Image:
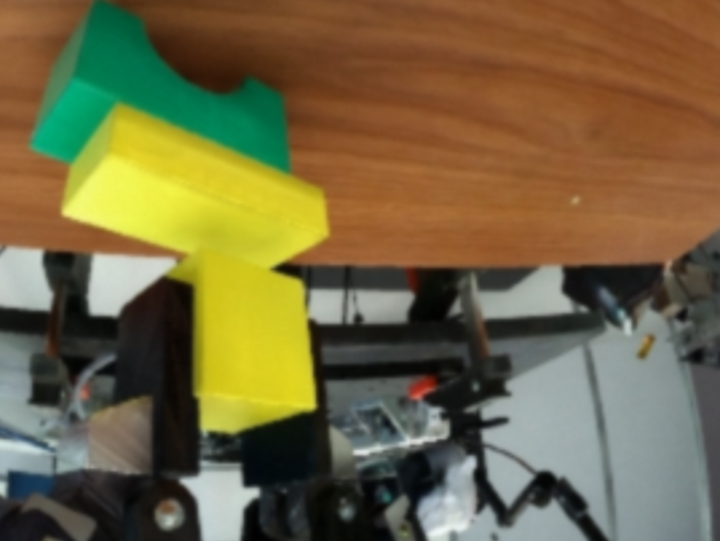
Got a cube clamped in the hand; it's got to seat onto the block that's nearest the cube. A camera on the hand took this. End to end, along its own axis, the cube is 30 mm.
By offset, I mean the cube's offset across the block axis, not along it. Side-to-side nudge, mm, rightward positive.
-4.5 mm
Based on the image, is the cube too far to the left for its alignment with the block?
No
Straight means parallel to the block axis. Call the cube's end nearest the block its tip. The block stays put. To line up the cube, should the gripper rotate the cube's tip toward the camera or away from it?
Rotate the tip 5° toward the camera.
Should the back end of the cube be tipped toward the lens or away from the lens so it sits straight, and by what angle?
Away from the lens, 5°
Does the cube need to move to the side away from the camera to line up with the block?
No
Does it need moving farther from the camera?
No.
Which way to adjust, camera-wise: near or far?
Near.
